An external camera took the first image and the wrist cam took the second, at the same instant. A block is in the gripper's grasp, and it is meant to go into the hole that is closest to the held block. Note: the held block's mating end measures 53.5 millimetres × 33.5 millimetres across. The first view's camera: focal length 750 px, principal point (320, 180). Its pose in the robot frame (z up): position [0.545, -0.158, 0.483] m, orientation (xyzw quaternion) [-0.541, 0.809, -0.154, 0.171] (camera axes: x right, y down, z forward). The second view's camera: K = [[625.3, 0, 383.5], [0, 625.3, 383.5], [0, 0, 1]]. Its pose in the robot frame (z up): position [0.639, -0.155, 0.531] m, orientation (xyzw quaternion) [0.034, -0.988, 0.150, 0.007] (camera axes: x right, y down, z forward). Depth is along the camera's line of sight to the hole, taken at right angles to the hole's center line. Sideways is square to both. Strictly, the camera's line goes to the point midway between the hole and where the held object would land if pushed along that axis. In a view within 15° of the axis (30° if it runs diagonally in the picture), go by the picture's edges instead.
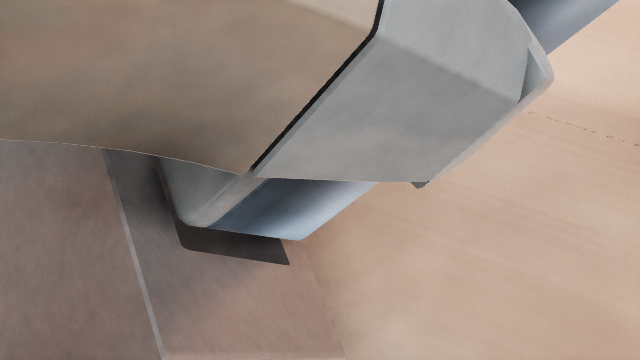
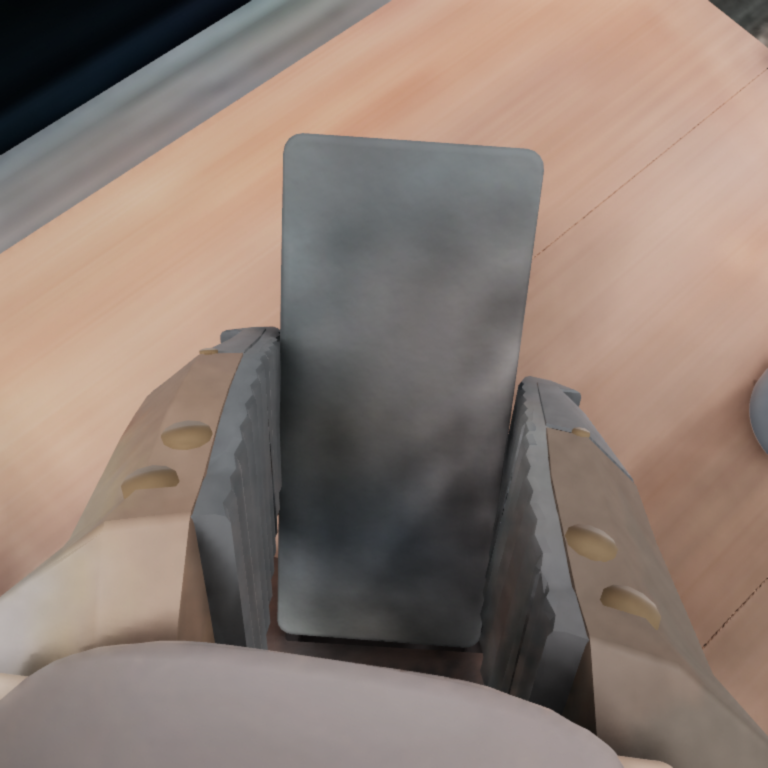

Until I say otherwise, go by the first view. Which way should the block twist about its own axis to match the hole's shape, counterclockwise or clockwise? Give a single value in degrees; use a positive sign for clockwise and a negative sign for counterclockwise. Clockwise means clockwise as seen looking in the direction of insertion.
-1
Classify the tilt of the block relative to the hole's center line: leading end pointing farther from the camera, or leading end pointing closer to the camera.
farther
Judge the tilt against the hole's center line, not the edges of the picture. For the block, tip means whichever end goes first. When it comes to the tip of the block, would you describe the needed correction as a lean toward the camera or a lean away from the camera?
Toward
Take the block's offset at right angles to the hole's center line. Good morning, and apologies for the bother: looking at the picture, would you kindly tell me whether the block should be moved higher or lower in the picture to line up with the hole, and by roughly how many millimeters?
Lower, by 2.1 mm
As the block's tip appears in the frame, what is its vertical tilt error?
Tip tilted down
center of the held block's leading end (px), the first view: (205, 137)
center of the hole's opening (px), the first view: (203, 152)
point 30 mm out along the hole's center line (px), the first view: (302, 72)
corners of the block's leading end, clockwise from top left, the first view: (116, 30), (226, 70), (293, 244), (177, 228)
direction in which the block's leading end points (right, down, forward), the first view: [-0.69, 0.55, 0.47]
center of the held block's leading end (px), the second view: (380, 602)
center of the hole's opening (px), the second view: (387, 609)
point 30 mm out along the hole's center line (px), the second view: (394, 512)
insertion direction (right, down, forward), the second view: [-0.07, 0.97, 0.23]
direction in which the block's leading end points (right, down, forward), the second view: [-0.07, 0.95, 0.31]
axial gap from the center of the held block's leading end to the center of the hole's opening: 2.2 mm
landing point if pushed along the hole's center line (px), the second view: (379, 609)
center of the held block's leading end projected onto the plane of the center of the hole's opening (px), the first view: (198, 143)
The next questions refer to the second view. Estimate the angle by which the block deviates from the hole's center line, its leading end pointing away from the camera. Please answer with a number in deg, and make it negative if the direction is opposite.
5
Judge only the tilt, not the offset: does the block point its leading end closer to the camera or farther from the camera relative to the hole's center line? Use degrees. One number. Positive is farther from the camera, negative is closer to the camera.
5
